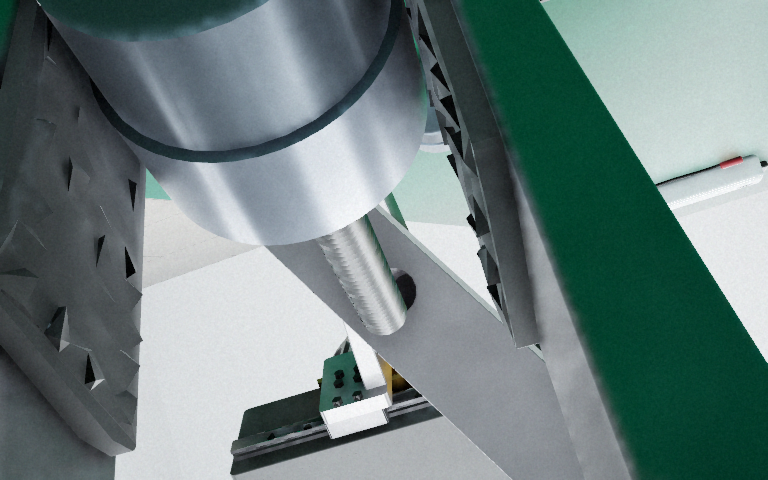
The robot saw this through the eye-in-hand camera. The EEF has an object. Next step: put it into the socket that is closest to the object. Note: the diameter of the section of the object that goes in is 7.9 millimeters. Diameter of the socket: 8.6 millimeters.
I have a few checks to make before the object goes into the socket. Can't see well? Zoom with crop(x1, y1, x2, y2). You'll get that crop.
crop(300, 230, 470, 400)
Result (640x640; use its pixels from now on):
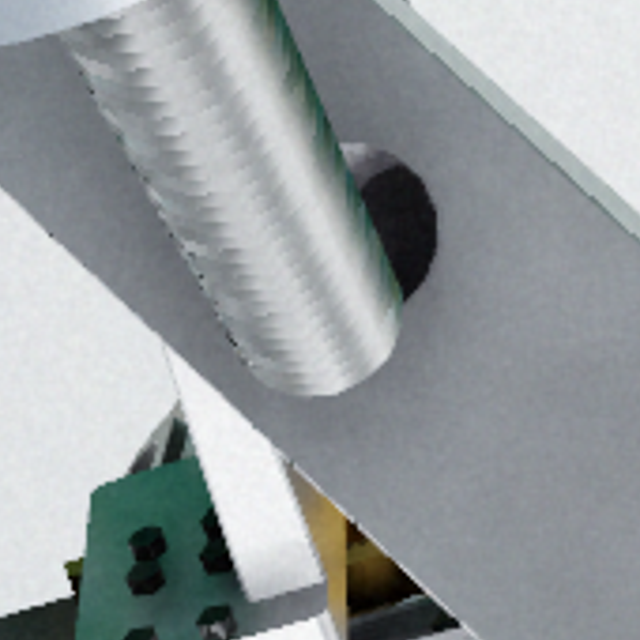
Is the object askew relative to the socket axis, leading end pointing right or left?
Right
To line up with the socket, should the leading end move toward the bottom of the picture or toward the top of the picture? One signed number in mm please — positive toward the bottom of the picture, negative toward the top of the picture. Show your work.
Leading end at [315, 313], socket at [350, 232]
Gap along the axis ≈ 11.5 mm
Pushed straight in, it lands at [354, 312]
Its miss has a component of 79.6 px toward the bottom of the picture
Scale that way ≈ 20.56 px/mm
Offset = 79.6 / 20.56 = 3.9 mm
So: -3.9
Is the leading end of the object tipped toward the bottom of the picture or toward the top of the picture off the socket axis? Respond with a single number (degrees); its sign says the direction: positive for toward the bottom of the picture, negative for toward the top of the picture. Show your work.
Leading end at [315, 313]
30 mm back along its center line: [170, 16]
If it were straight, that would be at [183, 318]
The difference has a component of 304.5 px toward the top of the picture
At about 26.79 px/mm, that's 304.5 / 26.79 = 11.4 mm
Its back end leans asin(11.4 / 30) = 22° that way, so its leading end points toward the bottom of the picture
So: 22
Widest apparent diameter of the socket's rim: 179 px
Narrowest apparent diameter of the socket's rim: 173 px
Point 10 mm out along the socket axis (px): [316, 228]
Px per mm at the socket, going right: 20.3
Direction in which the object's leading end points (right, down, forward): [0.18, 0.44, 0.88]
